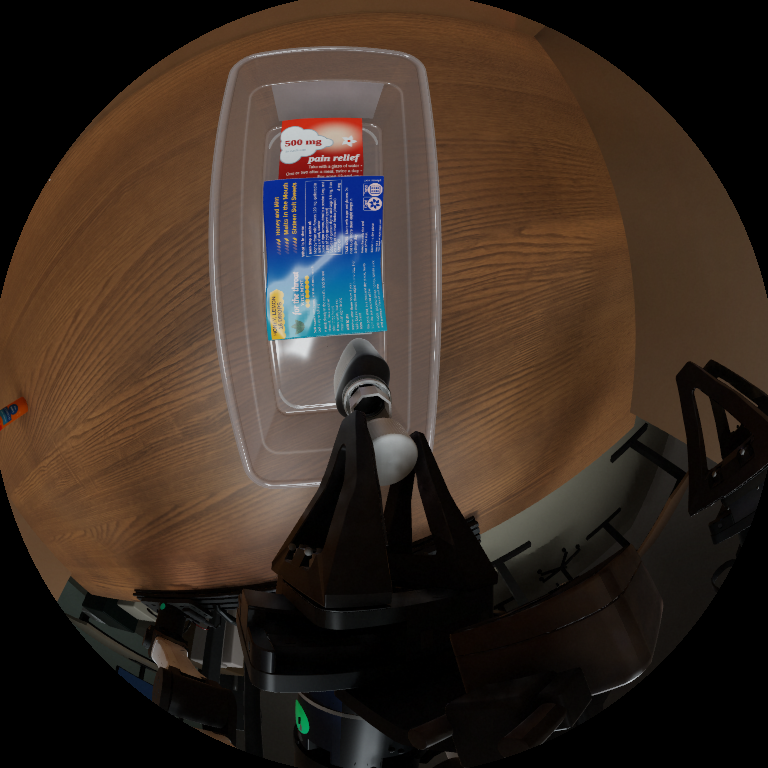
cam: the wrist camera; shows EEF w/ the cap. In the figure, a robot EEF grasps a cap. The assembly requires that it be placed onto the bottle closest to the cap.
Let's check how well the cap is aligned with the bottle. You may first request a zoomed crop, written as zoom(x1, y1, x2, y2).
zoom(280, 370, 420, 510)
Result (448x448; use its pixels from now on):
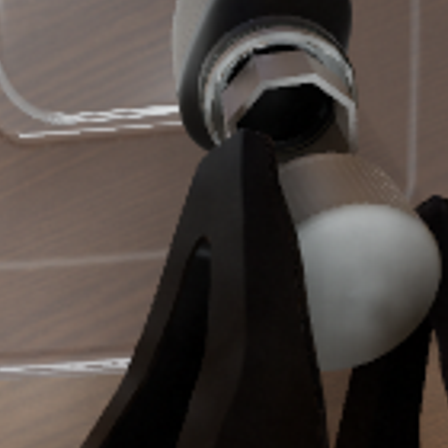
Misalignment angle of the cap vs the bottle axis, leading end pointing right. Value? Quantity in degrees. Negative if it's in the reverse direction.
-6
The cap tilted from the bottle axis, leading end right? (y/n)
no
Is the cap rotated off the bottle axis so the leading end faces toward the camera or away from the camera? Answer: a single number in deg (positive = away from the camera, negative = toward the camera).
-2
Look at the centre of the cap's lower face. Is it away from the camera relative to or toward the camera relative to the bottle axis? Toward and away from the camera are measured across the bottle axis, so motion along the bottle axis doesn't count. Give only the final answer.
away
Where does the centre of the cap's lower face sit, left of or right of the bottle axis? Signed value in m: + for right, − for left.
-0.0024
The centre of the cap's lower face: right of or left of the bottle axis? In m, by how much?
left, 0.0024 m
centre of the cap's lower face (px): [315, 238]
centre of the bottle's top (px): [294, 137]
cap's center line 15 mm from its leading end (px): [348, 291]
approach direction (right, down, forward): [-0.20, -0.33, 0.92]
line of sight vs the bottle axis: 27 degrees
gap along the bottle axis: 0.0235 m
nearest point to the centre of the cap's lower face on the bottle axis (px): [319, 202]
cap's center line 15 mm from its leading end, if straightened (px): [335, 293]
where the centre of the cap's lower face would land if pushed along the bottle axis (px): [291, 169]
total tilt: 7 degrees
